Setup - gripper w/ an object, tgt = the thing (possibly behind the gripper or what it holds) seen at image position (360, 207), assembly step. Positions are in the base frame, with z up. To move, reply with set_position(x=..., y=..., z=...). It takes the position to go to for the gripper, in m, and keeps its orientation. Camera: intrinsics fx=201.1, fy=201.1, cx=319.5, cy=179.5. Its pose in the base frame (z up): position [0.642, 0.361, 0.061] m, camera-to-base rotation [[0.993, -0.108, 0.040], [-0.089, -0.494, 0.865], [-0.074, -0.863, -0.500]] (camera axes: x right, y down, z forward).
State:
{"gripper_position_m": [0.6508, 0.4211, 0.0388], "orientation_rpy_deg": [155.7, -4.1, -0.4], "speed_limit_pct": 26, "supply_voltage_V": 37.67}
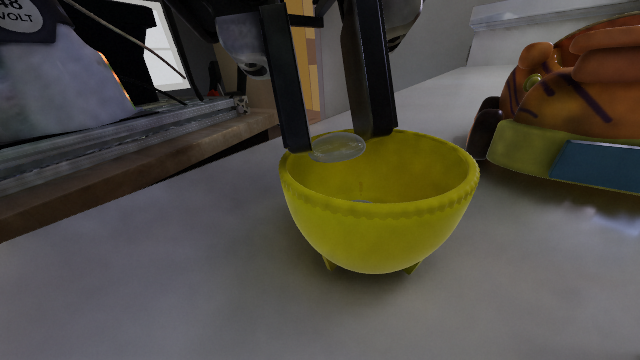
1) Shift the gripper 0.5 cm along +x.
set_position(x=0.6558, y=0.4211, z=0.0388)
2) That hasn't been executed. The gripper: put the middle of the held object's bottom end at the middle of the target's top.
set_position(x=0.6598, y=0.4231, z=0.0148)
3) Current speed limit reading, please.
26%
